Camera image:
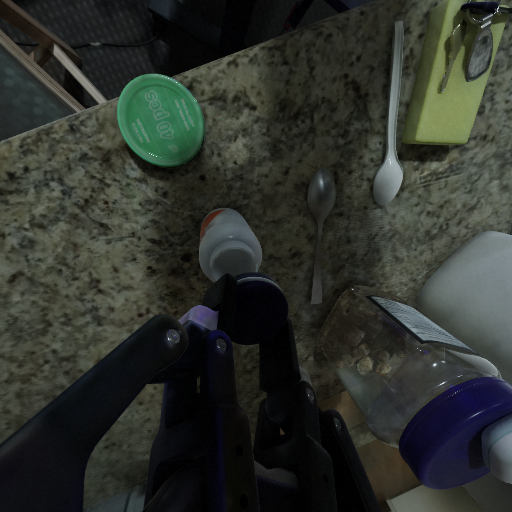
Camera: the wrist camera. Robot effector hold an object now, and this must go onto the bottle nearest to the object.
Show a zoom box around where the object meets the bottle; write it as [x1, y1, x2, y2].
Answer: [190, 230, 320, 360]
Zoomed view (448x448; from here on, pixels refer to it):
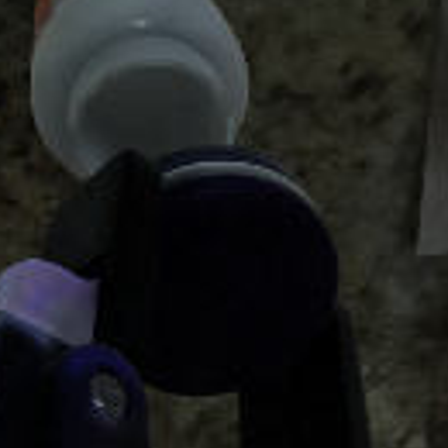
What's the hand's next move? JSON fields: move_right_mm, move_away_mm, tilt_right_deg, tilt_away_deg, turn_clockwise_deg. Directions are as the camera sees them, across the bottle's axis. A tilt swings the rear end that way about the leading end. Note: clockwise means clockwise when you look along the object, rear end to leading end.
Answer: {"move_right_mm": -3.3, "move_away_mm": -6.4, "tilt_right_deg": 0, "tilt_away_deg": 0, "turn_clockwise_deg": 0}
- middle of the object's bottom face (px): [204, 249]
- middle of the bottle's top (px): [153, 136]
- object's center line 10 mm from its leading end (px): [215, 283]
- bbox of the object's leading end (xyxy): [85, 143, 316, 343]
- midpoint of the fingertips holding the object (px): [205, 254]
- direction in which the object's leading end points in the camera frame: [-0.20, -0.38, 0.91]
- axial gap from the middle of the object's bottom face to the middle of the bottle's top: 34.4 mm
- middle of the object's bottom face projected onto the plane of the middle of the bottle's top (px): [176, 158]
